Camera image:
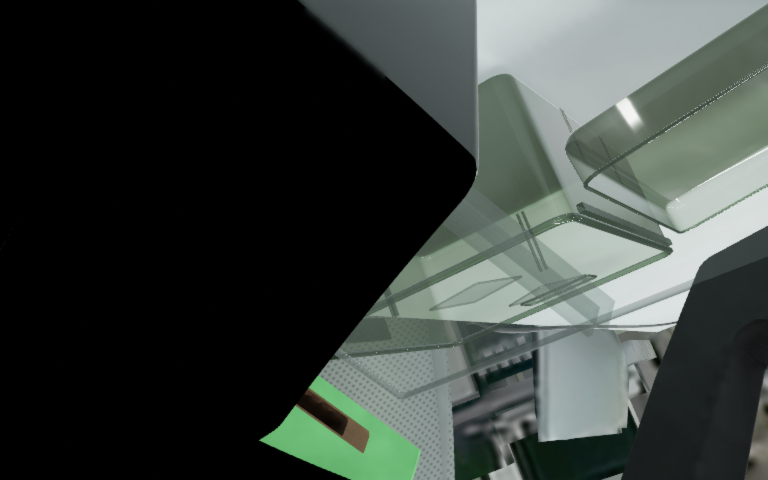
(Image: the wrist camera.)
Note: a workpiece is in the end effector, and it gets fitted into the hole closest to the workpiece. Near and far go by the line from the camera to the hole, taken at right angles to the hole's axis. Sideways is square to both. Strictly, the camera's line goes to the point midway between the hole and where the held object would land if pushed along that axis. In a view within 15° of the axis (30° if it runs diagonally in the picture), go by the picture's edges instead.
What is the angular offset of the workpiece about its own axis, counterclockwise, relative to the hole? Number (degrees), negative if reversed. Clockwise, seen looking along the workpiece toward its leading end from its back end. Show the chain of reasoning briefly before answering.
Across its leading end, its midline runs from (188, 249) to (402, 398)
Matched to the hole, that would run from (187, 249) to (403, 397)
So it's rolled about 0°
So: 0
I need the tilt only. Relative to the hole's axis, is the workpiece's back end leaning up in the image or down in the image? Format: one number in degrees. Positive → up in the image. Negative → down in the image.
0
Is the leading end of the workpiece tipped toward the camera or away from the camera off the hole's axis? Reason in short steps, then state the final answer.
If it were straight, the workpiece would be seen about 40° from end-on
It's seen about 31° from end-on
Its back end leans 40 - 31 = 9° toward the camera, so its leading end points away from the camera
So: Away
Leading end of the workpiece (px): (299, 326)
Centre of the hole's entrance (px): (248, 358)
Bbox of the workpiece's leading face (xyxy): [186, 245, 404, 401]
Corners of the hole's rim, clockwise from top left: (146, 273), (348, 418), (341, 435), (135, 289)
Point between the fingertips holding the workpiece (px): (596, 113)
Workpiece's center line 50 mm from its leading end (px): (455, 228)
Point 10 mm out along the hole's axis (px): (273, 341)
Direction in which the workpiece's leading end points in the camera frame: [-0.52, 0.36, 0.78]
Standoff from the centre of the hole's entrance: 19.3 mm
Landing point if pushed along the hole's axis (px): (248, 359)
